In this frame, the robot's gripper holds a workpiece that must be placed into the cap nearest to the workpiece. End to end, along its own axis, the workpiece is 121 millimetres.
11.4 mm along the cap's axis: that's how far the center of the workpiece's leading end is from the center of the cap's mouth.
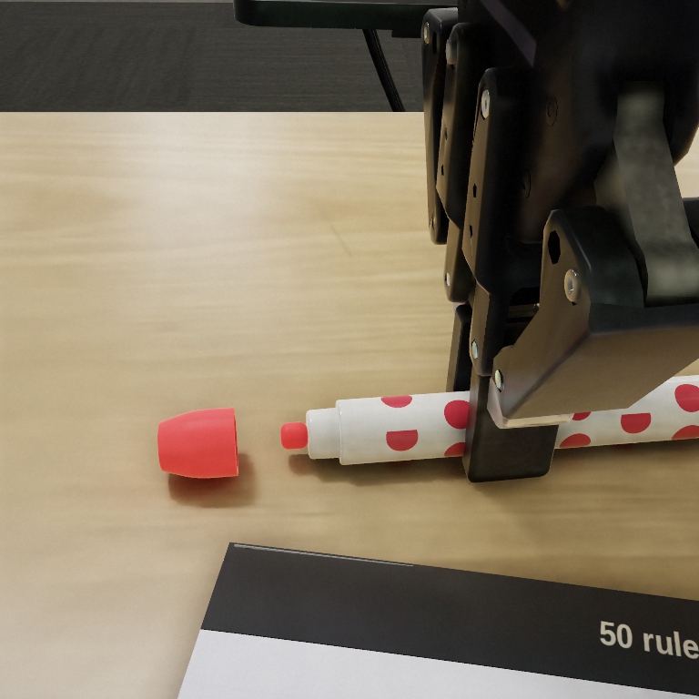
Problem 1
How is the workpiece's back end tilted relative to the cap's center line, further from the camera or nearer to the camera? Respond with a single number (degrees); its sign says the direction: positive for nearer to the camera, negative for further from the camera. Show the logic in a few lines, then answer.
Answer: If it were straight, the workpiece would be seen about 91° from end-on
It's seen about 90° from end-on
Its back end leans 91 - 90 = 1° nearer to the camera, so its leading end points further from the camera
So: +1
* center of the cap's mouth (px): [235, 441]
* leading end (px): [280, 436]
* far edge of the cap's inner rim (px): [236, 441]
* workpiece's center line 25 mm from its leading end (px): [376, 429]
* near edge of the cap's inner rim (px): [234, 441]
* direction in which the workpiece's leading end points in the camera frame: [-0.99, 0.06, -0.09]
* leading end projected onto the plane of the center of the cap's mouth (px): [236, 439]
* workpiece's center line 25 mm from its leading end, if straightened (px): [376, 430]
